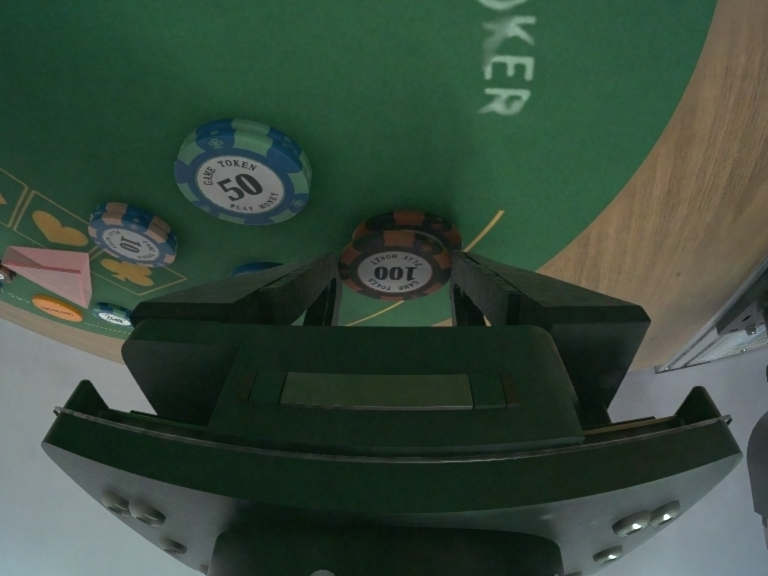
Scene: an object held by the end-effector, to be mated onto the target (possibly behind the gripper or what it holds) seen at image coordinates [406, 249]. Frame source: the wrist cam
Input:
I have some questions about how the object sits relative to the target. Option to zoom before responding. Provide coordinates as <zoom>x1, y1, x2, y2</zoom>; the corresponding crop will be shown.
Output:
<zoom>280, 130, 520, 370</zoom>
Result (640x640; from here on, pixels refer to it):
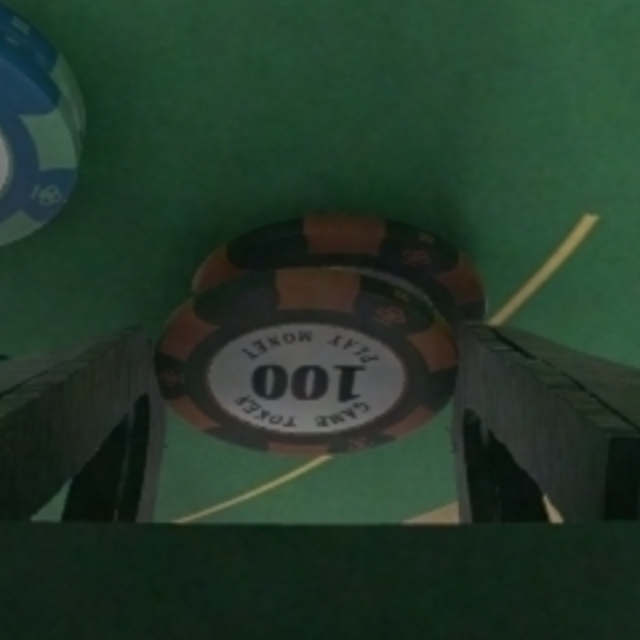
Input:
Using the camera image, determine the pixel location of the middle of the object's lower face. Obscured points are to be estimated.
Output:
(306, 362)
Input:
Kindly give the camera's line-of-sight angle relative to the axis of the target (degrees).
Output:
60°
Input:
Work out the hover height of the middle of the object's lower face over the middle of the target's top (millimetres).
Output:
6.6 mm
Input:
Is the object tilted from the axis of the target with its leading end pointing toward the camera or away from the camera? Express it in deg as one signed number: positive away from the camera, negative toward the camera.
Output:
+7
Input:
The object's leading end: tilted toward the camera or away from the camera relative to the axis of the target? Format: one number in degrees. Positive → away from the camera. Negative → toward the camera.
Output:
+7
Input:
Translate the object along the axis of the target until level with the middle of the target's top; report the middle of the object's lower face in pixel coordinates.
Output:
(307, 319)
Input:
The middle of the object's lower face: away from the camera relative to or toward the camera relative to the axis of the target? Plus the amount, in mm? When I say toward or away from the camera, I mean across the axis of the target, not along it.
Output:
0.0 mm
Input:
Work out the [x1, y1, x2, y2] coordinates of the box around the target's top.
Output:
[190, 233, 485, 386]
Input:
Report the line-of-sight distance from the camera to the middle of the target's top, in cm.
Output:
13.3 cm
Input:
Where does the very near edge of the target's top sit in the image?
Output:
(341, 232)
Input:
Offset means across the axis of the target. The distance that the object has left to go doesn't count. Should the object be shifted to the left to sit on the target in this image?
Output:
No
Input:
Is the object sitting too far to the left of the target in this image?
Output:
Yes
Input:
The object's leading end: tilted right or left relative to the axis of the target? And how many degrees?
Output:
0°
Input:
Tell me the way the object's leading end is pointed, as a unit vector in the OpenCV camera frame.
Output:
[0.02, -0.86, 0.52]
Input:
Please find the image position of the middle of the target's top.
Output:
(338, 319)
